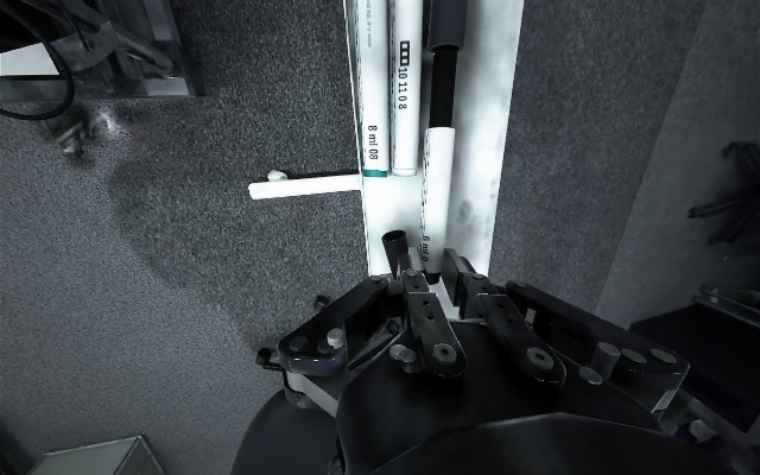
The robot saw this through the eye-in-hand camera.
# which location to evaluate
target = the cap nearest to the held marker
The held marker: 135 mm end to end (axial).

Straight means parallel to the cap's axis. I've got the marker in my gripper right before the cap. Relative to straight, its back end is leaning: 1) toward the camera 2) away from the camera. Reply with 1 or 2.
1
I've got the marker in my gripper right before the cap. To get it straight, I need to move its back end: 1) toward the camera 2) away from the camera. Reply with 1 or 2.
2
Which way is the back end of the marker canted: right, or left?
It's canted right.
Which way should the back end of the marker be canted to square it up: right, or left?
It should be canted left.
